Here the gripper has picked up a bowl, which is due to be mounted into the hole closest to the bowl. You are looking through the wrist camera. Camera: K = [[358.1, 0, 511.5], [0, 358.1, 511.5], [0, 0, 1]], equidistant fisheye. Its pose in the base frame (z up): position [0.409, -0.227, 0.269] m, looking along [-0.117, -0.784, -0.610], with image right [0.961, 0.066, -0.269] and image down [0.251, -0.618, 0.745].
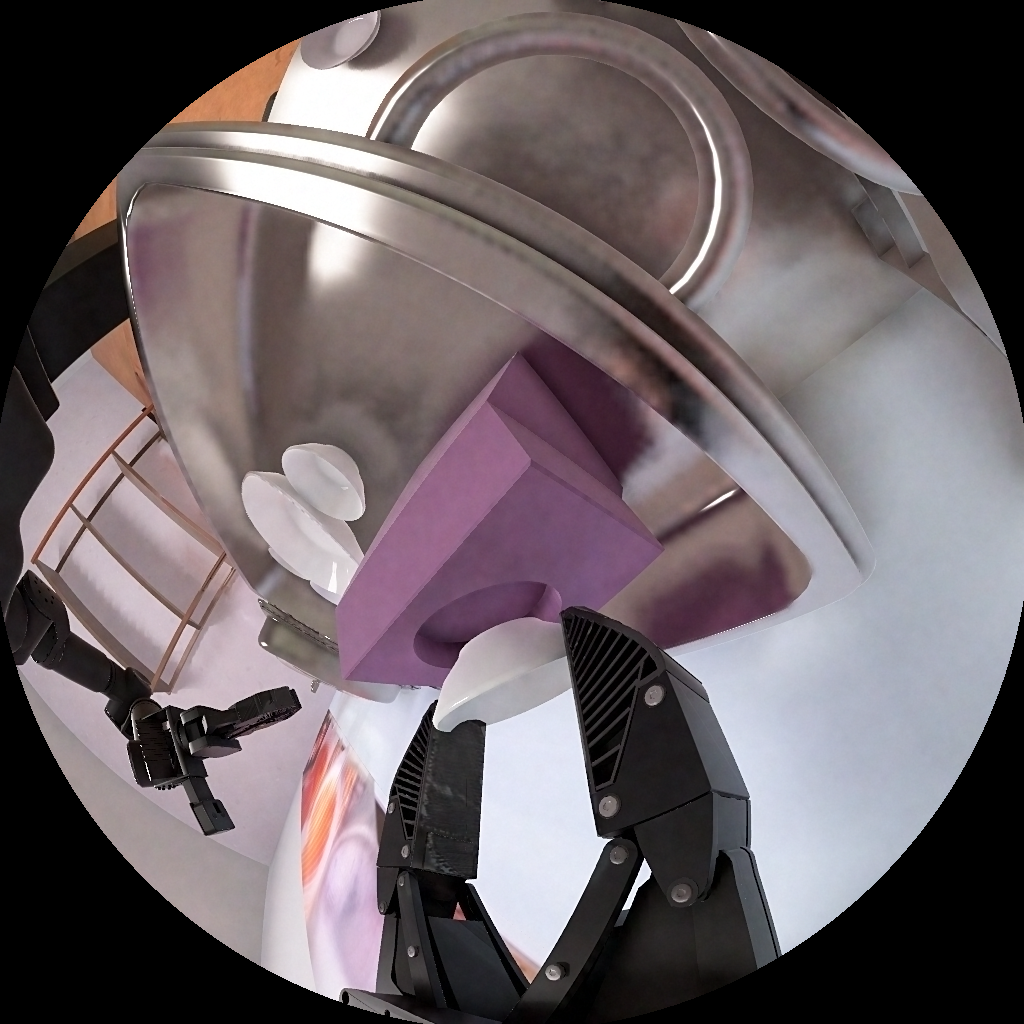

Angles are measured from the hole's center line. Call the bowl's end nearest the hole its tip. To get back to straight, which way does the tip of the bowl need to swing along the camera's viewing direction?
Away from the camera
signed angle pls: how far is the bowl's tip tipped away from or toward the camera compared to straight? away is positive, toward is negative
-5°
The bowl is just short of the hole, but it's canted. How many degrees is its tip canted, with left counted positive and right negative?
+2°
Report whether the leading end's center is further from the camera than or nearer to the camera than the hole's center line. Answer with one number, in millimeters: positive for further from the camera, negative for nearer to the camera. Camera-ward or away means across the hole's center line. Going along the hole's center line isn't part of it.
-1
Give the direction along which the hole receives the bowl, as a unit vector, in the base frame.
[-0.58, -0.17, -0.80]
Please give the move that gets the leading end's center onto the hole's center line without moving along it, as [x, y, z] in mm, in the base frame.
[-1.8, -1.0, 1.6]
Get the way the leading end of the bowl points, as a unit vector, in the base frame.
[-0.63, -0.09, -0.77]
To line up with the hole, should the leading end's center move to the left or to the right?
Left
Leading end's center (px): [501, 642]
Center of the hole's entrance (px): [490, 631]
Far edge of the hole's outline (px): [502, 658]
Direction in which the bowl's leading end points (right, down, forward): [-0.40, -0.68, 0.61]
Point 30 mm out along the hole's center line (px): [517, 697]
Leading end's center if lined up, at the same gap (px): [496, 645]
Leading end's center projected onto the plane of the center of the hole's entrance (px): [496, 628]
